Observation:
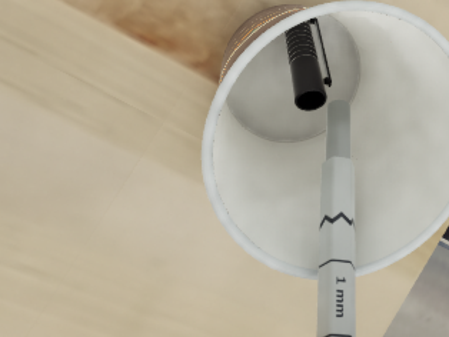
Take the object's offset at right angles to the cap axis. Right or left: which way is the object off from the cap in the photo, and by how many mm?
Right, 10 mm

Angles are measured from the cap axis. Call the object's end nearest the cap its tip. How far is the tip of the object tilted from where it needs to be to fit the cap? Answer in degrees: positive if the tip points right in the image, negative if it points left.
+10°

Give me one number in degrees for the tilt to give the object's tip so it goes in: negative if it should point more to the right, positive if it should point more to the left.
+10°
